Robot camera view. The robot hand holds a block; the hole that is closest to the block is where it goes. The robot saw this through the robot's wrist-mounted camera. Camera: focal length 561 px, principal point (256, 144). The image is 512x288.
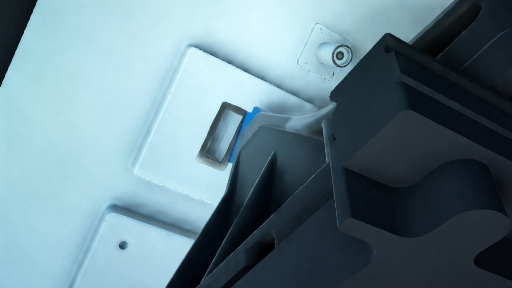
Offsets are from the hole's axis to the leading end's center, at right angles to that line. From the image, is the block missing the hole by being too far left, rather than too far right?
No

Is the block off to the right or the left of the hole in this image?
The right

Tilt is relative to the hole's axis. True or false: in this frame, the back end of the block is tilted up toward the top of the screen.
True

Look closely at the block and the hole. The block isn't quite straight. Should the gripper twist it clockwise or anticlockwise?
clockwise

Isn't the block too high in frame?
Yes
